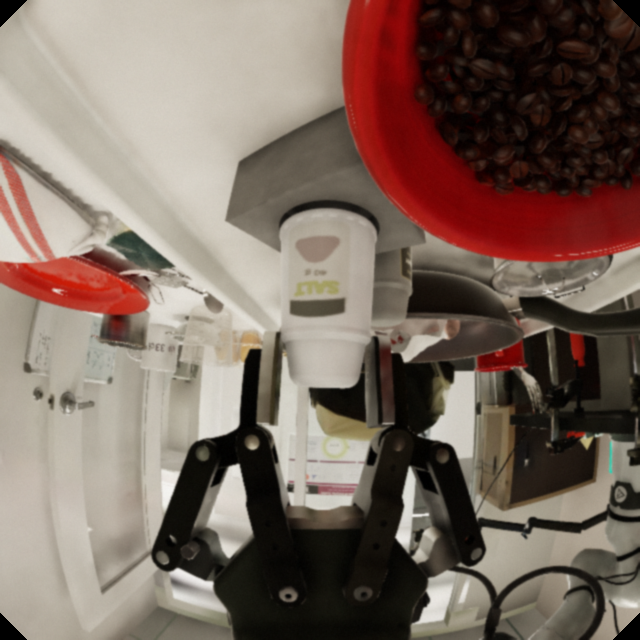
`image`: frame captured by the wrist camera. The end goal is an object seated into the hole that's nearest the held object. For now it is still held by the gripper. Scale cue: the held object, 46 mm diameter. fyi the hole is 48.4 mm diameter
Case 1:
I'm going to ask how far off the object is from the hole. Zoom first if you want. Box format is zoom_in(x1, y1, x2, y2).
zoom_in(160, 110, 440, 390)
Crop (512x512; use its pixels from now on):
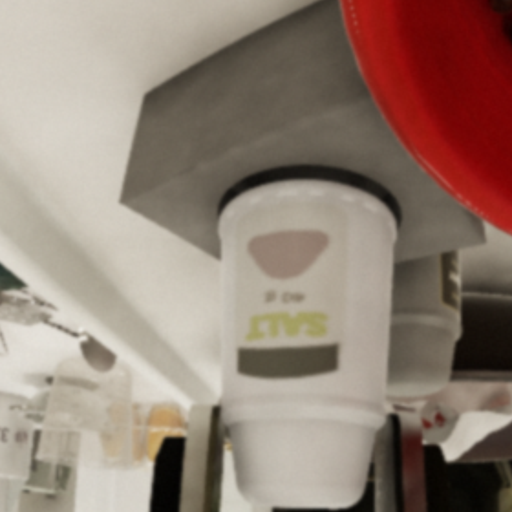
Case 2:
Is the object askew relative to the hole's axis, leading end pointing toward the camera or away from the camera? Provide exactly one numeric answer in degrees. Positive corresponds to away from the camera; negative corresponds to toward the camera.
-1
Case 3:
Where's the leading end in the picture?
(307, 227)
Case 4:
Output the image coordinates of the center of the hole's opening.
(309, 219)
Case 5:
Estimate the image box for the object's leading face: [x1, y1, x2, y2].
[219, 178, 396, 265]
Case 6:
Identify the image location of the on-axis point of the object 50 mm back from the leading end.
(302, 418)
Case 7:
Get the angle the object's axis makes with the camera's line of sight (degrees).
60 degrees
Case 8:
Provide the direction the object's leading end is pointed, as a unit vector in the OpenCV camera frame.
[0.03, -0.97, 0.23]
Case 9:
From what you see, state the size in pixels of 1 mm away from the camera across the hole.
2.0
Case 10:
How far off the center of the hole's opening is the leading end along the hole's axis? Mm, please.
2.7 mm
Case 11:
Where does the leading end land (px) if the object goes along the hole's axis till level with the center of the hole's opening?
(307, 219)
